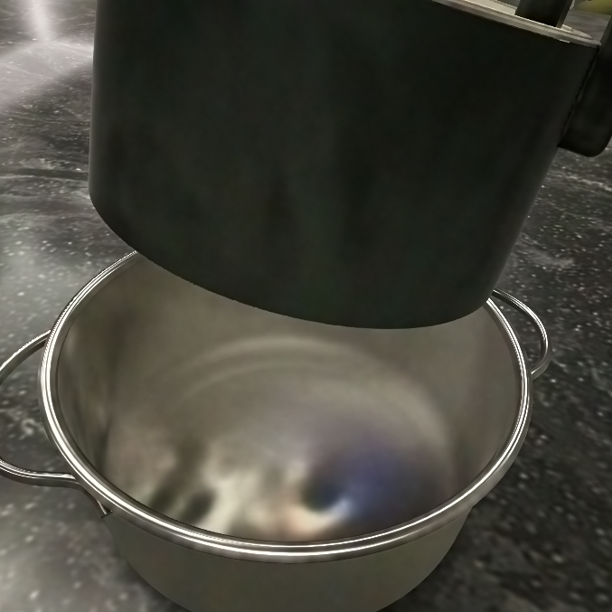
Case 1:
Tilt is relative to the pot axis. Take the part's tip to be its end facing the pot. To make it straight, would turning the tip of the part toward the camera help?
No
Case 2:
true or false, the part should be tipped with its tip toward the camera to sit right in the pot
false
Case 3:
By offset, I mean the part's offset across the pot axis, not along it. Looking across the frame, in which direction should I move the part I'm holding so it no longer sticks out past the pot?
To the left.
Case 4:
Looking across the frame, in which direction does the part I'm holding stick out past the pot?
To the right.
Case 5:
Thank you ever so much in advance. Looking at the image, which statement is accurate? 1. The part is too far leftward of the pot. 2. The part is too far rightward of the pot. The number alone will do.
2
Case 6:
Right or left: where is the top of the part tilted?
right
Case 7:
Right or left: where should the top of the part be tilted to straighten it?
left
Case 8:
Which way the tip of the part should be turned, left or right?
It should be turned to the right.
